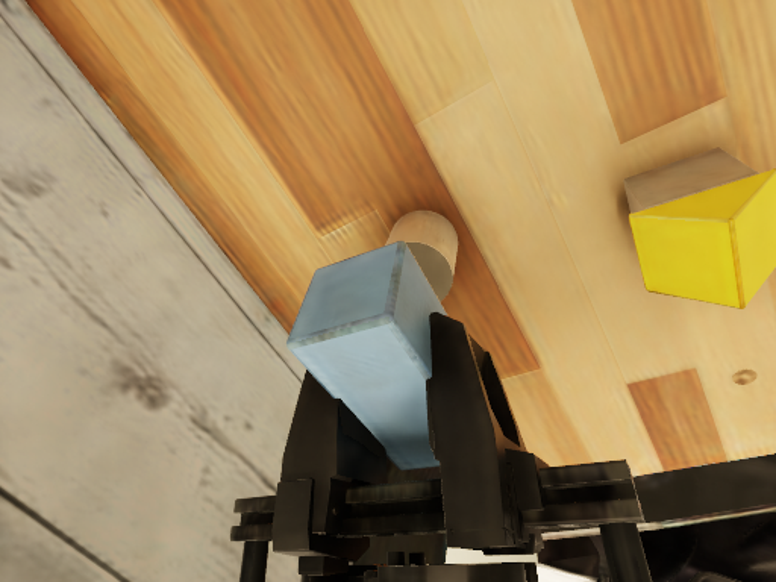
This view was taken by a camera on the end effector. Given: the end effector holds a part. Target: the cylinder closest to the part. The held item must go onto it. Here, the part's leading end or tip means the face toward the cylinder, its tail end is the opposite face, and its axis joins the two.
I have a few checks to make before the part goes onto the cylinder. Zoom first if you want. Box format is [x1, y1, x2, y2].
[250, 180, 510, 440]
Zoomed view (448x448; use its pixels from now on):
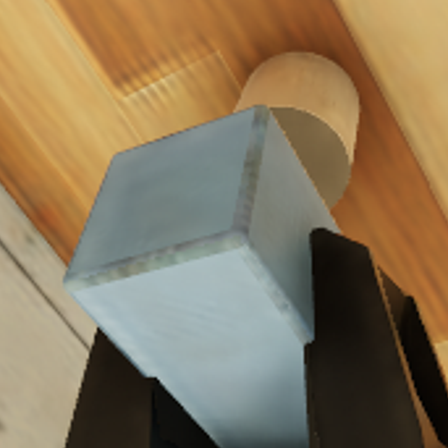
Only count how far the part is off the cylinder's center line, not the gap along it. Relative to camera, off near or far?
Near
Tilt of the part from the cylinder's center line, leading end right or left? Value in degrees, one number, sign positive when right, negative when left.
-4.6
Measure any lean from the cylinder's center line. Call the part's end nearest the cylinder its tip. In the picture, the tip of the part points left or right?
left
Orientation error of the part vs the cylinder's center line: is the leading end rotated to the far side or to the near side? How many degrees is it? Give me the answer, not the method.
near side, 8.3°
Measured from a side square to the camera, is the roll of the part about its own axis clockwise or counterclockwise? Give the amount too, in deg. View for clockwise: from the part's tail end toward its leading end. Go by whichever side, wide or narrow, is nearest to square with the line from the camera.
counterclockwise, 32.0°
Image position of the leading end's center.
(271, 255)
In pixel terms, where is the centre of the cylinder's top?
(283, 167)
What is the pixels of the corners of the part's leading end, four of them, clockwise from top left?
(110, 151), (266, 96), (409, 344), (275, 369)
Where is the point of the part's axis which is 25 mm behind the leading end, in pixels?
(253, 375)
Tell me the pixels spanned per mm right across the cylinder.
4.7
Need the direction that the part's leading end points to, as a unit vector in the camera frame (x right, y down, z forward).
[0.14, -0.66, 0.74]
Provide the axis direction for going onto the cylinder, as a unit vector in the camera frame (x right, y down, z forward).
[0.19, -0.53, 0.83]
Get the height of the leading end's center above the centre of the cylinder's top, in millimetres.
33.3 mm
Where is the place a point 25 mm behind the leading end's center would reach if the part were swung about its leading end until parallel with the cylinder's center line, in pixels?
(244, 357)
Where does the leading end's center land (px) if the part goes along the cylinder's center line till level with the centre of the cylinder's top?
(296, 159)
